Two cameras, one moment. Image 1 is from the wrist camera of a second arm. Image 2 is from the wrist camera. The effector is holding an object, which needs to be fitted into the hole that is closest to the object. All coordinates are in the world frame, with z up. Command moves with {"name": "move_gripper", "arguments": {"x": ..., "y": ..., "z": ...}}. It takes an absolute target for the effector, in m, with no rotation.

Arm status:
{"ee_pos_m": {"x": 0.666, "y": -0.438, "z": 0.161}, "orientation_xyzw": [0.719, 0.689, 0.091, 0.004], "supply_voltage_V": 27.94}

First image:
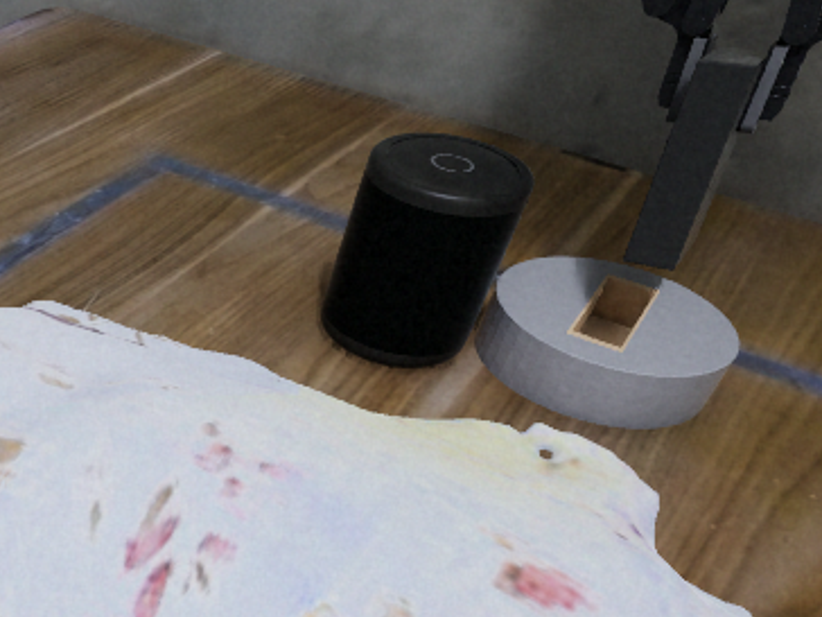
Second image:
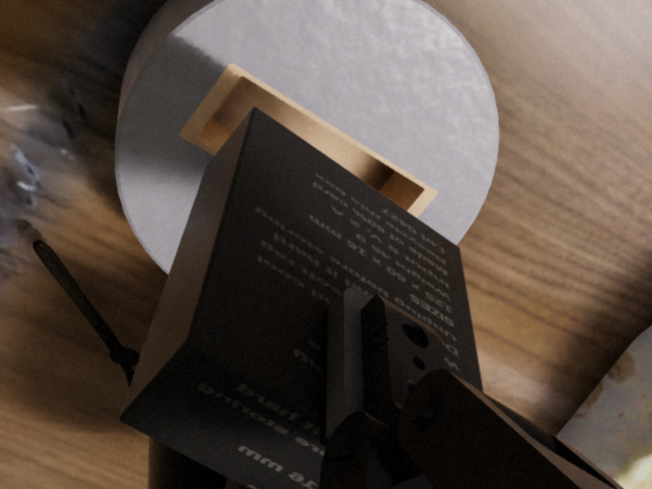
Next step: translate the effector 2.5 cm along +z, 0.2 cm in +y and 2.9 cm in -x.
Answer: {"name": "move_gripper", "arguments": {"x": 0.637, "y": -0.436, "z": 0.186}}
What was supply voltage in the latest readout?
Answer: 27.94 V
